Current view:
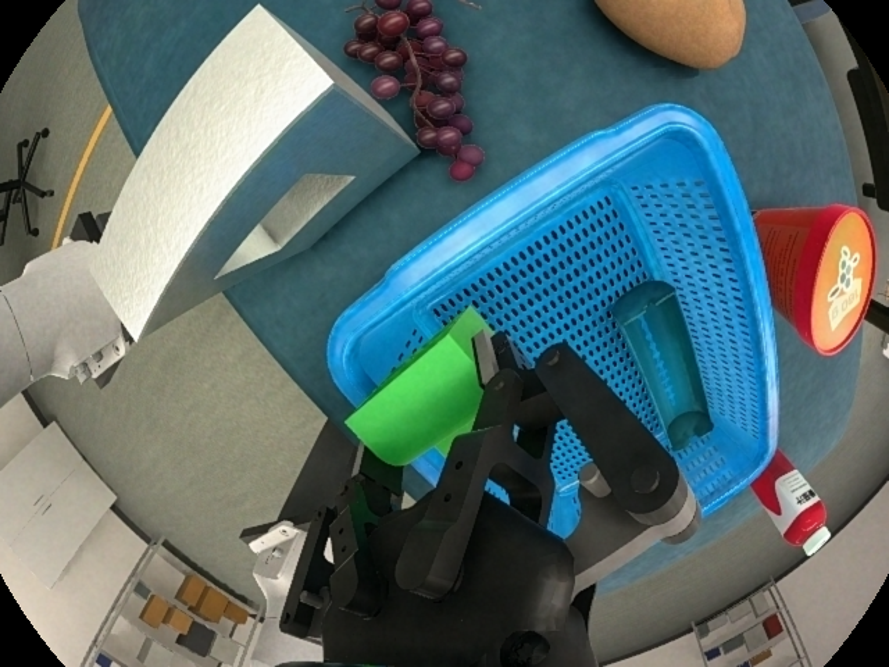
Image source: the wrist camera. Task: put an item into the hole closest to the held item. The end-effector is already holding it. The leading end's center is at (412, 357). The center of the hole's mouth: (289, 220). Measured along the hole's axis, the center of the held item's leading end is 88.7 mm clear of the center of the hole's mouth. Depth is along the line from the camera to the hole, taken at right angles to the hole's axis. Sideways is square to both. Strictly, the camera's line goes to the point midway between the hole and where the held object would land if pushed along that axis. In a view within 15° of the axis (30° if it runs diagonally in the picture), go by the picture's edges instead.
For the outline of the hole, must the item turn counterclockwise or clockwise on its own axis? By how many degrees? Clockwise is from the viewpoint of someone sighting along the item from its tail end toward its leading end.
0°

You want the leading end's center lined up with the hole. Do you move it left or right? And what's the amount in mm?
2.8 mm left

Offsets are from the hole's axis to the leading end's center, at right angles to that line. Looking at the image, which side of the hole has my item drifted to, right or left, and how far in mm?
Right, 2.8 mm

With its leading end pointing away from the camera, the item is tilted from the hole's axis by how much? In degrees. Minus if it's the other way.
14

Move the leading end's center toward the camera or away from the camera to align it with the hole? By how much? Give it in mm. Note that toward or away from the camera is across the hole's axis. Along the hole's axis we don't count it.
Can't tell exactly from this view: probably between 7.0 mm away and 20.0 mm away. A closer look or another angle would help.

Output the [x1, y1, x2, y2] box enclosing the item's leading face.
[343, 304, 470, 422]

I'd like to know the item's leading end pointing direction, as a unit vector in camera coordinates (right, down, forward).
[-0.66, -0.75, -0.06]

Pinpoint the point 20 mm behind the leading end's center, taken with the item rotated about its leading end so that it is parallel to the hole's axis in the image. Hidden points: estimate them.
(438, 387)

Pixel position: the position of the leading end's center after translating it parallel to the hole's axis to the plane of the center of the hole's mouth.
(290, 211)
